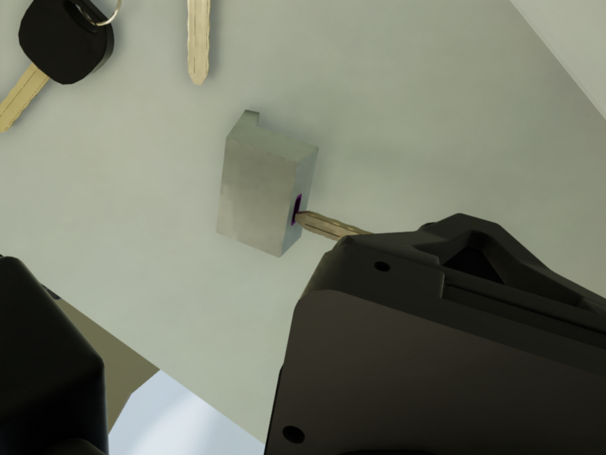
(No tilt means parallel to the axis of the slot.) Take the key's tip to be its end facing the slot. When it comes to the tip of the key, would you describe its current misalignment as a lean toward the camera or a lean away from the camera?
Toward
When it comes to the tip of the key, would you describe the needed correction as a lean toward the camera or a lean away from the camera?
Away
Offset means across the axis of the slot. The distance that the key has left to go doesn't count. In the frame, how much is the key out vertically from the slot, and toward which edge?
2.1 mm, toward the bottom edge
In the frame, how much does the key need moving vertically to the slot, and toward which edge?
2.1 mm, toward the top edge
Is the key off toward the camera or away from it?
toward
